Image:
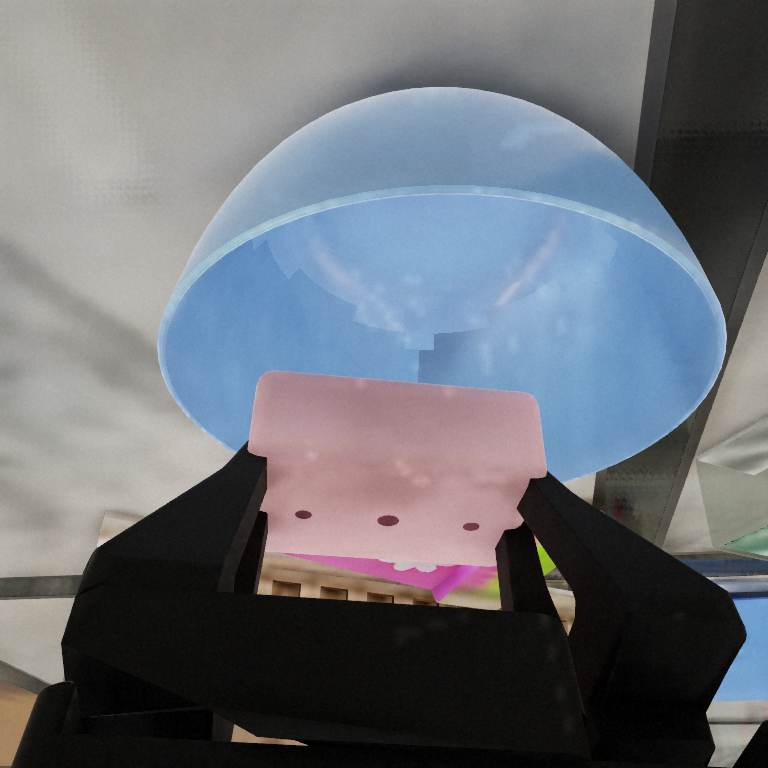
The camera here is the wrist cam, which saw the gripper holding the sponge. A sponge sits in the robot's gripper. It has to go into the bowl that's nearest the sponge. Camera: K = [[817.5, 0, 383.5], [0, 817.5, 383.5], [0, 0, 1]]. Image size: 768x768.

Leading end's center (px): [389, 431]
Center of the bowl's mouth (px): [436, 387]
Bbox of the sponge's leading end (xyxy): [261, 364, 536, 486]
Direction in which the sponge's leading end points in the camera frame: [0.01, -0.79, 0.62]
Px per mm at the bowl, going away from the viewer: 1.9
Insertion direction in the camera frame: [0.02, -0.85, 0.53]
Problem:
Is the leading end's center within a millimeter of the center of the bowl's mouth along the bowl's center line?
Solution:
No
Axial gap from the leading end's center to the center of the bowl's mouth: 0.0216 m
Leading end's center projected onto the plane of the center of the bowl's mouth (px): [390, 357]
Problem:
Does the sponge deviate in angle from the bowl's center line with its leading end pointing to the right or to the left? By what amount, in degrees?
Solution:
0°
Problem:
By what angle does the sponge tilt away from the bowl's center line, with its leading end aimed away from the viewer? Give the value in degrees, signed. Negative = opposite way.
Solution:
6
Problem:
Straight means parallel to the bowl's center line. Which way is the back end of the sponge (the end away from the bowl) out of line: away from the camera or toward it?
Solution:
Toward it
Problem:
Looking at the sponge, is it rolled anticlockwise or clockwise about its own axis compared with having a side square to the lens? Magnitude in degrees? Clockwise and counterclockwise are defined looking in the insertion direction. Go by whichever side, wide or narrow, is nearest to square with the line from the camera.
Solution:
7° clockwise
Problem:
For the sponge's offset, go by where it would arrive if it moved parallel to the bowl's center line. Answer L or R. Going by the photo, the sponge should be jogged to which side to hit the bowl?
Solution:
R
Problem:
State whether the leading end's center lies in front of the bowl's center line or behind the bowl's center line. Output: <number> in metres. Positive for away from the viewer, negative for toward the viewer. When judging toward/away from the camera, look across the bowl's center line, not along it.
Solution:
-0.0148
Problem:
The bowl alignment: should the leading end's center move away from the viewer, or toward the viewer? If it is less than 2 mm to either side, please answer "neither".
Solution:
Away
